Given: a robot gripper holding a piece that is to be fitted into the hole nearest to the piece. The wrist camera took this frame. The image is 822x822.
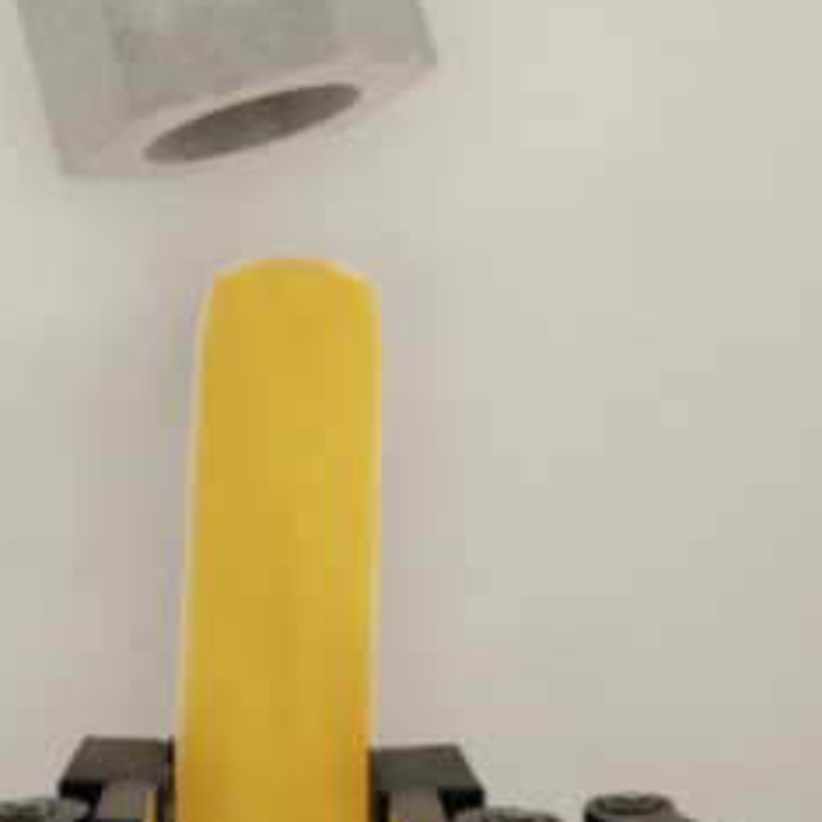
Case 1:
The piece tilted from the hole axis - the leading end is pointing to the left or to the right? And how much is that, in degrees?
19 deg right
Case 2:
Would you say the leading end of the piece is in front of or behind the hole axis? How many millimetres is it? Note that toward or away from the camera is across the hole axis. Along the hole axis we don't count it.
0.6 mm behind
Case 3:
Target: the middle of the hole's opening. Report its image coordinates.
[252, 125]
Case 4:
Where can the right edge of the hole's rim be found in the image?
[362, 92]
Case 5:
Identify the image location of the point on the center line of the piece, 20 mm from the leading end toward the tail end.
[284, 469]
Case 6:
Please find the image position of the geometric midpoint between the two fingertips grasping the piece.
[271, 811]
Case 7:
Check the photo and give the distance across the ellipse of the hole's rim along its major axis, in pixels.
228
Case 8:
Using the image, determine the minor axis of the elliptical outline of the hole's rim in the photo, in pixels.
47
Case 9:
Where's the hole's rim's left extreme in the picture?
[142, 157]
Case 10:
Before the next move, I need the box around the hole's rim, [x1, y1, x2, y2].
[141, 83, 360, 162]
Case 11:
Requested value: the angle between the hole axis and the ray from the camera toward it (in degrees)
78
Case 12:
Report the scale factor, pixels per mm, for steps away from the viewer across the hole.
2.1
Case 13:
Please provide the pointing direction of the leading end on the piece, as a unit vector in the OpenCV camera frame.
[0.03, -0.97, 0.24]
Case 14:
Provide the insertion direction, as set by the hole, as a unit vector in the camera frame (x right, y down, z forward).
[-0.29, -0.93, 0.21]
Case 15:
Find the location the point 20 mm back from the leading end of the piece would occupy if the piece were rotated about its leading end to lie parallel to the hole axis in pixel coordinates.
[351, 460]
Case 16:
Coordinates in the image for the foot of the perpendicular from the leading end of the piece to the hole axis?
[293, 262]
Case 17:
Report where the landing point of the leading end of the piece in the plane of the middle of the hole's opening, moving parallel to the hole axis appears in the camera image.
[251, 126]
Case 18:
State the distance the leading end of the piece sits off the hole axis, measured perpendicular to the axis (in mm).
0.6
